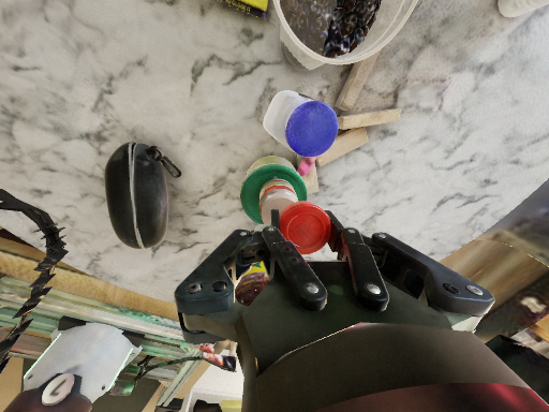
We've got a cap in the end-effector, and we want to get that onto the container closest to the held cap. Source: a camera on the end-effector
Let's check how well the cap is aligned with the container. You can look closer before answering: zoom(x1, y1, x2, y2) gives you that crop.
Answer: zoom(240, 150, 380, 290)
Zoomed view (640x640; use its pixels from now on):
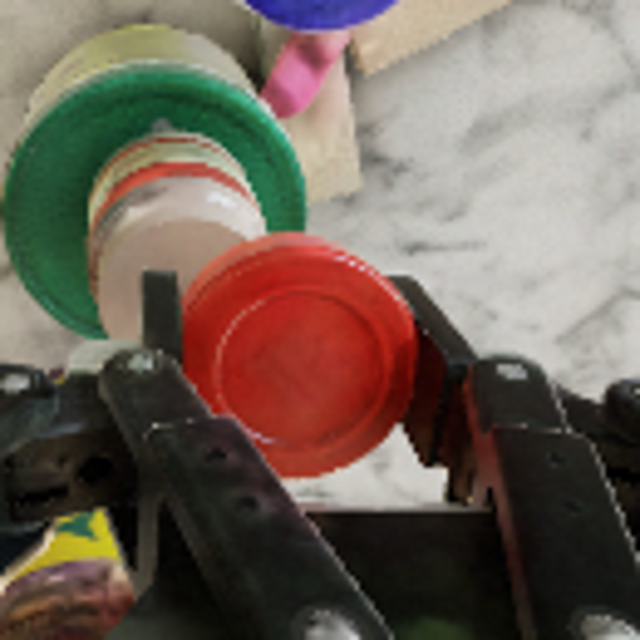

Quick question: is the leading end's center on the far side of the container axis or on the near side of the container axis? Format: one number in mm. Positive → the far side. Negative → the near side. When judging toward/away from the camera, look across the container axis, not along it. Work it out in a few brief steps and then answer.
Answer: Leading end at (284, 344), container at (185, 298)
Gap along the axis ≈ 28.8 mm
Pushed straight on, it lands at (259, 273)
Its miss has a component of 6.0 px to the near side
Scale that way ≈ 3.89 px/mm
Offset = 6.0 / 3.89 = 1.5 mm
Answer: -1.5

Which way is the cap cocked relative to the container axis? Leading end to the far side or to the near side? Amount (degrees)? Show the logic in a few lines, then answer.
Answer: If it were straight, the cap would be seen about 35° from end-on
It's seen about 22° from end-on
Its tail end leans 35 - 22 = 13° to the near side, so its leading end points to the far side
Answer: Far side, 13 degrees
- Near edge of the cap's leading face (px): (256, 236)
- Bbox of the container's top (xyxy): [96, 218, 273, 371]
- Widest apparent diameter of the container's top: 177 px
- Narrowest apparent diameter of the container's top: 151 px
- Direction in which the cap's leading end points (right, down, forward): [-0.03, -0.24, 0.97]
